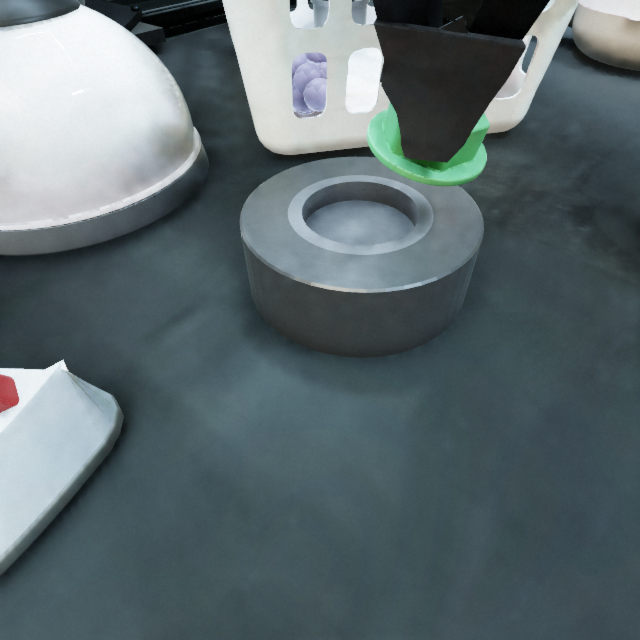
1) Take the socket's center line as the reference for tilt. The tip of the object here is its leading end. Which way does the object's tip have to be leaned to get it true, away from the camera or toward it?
Toward
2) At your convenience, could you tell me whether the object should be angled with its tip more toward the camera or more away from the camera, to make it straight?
Toward
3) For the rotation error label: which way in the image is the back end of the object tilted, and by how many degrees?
Right, 11°
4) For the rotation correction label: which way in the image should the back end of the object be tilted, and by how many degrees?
Left, 11°
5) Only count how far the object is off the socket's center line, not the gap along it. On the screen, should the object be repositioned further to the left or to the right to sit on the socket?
It should be repositioned further to the left.
